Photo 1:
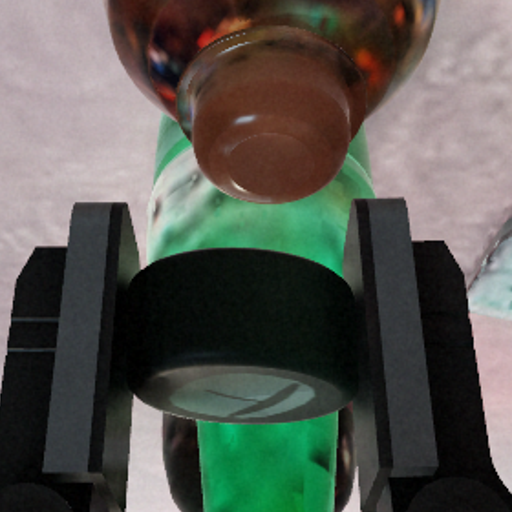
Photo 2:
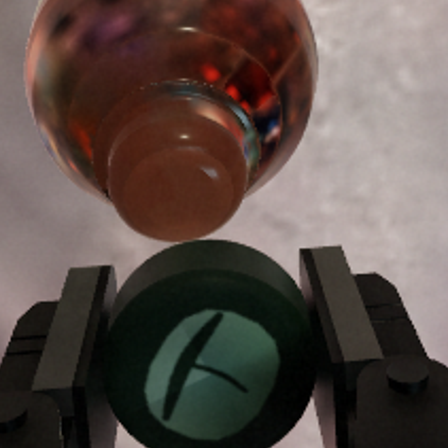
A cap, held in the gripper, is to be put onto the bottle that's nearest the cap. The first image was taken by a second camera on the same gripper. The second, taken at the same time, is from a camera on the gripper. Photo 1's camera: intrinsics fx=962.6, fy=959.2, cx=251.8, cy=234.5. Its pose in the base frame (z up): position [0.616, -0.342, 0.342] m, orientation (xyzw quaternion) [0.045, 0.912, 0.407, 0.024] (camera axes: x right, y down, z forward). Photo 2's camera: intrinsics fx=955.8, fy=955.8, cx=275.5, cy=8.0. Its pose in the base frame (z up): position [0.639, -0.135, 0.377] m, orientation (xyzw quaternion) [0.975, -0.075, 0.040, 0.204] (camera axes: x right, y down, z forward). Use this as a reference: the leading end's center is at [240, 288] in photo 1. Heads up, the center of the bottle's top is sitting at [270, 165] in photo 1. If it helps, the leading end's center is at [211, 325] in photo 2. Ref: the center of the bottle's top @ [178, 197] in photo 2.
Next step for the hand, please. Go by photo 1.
Tilt the cap's back end 15.7° to the near side, pivoting on its leading end. Move the cap 4 mm right and 5 mm to the far side. Then guide it straight on.
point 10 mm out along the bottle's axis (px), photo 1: [271, 210]
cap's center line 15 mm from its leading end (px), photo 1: [240, 393]
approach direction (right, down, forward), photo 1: [0.01, -0.74, 0.67]
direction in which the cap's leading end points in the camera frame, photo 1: [0.00, -0.90, 0.44]
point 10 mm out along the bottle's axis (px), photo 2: [179, 230]
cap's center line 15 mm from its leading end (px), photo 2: [213, 374]
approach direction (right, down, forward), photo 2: [-0.11, -0.39, 0.91]
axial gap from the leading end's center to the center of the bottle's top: 29 mm
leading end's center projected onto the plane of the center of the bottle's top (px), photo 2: [203, 216]
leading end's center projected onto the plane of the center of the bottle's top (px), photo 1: [243, 144]
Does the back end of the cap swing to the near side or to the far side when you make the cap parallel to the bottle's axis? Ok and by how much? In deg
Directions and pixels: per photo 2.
far side, 15.6°
